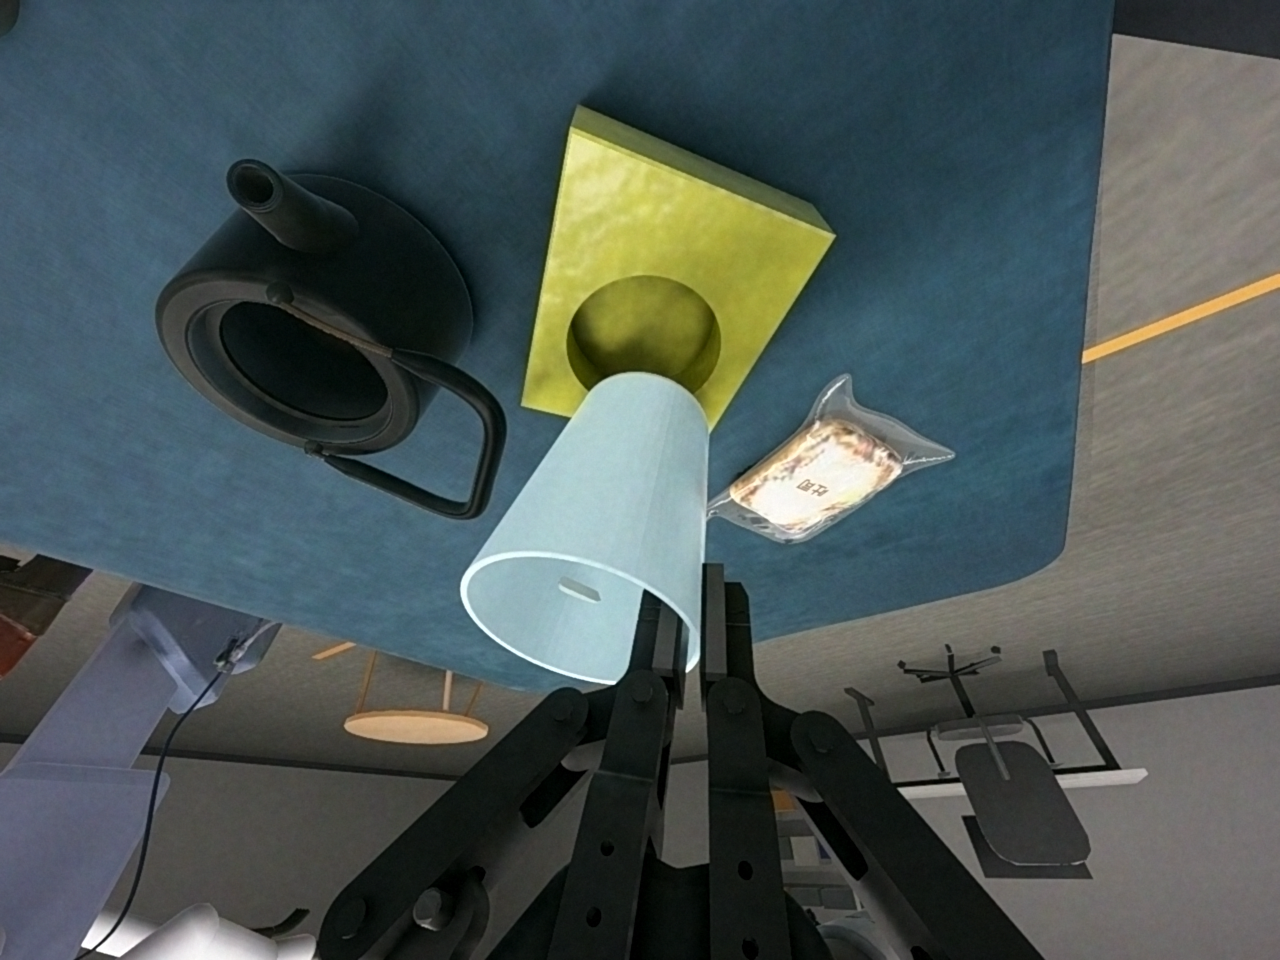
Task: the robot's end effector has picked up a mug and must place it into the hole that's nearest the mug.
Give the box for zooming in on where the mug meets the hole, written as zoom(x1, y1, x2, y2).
zoom(330, 150, 900, 720)
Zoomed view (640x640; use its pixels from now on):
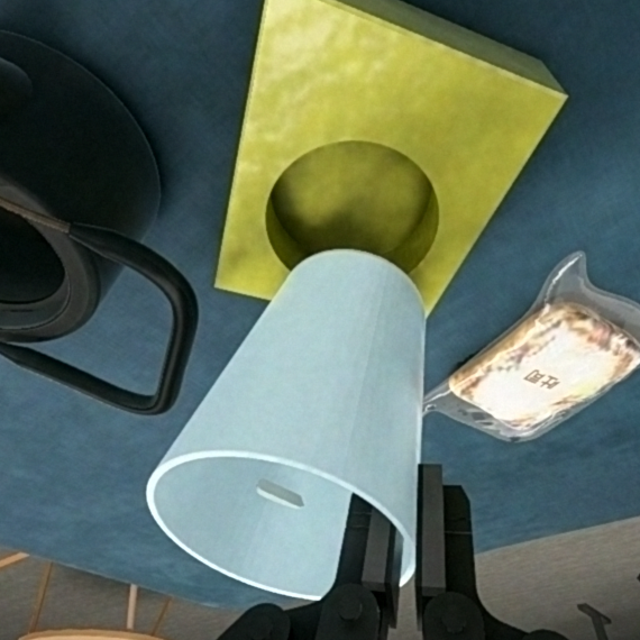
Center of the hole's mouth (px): (352, 226)
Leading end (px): (352, 314)
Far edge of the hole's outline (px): (355, 292)
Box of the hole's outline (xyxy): [265, 141, 439, 292]
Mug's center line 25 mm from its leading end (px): (339, 352)
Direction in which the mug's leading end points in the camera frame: [0.20, -0.67, 0.71]
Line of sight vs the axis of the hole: 34 degrees
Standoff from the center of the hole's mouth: 11 mm
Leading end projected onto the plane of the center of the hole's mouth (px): (351, 296)
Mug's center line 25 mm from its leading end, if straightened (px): (353, 358)
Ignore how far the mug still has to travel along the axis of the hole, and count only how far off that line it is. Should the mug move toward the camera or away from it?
toward
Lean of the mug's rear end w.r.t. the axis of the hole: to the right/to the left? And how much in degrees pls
13 degrees left
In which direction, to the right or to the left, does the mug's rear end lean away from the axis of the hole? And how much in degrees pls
13 degrees left
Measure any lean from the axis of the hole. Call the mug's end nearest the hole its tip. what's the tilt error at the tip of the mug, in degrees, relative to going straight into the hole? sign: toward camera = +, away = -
-7°
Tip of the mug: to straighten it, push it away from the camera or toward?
Toward
